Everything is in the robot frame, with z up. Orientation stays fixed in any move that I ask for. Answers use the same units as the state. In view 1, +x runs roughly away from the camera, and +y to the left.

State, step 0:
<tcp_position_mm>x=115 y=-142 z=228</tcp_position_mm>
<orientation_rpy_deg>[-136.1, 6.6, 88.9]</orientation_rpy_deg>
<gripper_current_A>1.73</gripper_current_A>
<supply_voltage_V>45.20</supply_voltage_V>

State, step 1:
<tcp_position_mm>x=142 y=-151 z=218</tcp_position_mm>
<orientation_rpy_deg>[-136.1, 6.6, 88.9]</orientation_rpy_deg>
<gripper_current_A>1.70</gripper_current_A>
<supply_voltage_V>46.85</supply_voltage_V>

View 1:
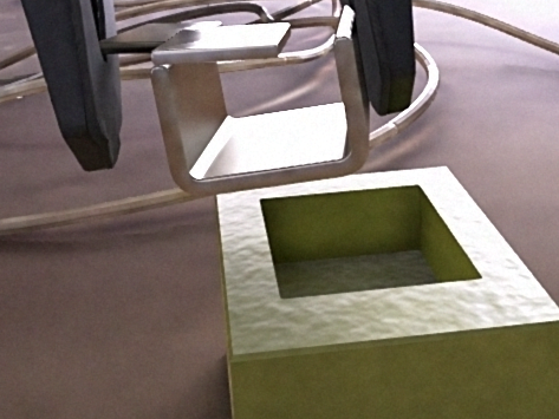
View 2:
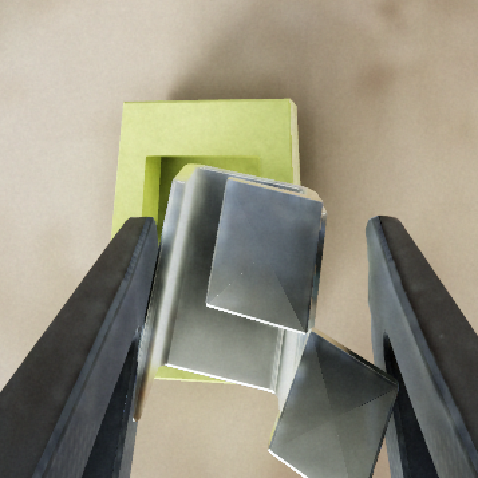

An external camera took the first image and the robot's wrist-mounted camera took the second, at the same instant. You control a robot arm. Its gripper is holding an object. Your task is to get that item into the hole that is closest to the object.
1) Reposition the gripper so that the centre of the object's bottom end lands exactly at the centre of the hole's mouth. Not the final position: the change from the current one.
x=-2 y=-10 z=-13
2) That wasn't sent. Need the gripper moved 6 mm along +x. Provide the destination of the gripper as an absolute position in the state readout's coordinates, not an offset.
x=148 y=-151 z=218
